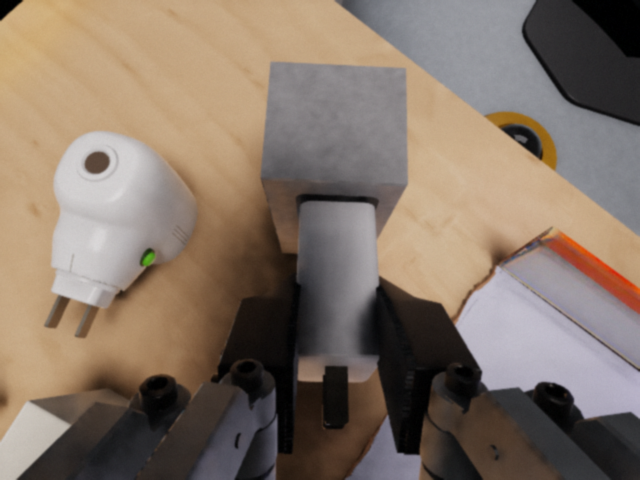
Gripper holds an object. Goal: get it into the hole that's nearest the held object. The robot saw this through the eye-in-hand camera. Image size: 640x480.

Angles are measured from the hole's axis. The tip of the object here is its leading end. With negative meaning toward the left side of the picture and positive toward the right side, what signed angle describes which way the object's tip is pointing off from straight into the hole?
-2°

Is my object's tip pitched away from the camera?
Yes.

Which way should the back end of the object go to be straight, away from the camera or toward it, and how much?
Away from the camera, 13 degrees.

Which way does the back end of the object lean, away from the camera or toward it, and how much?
Toward the camera, 13 degrees.
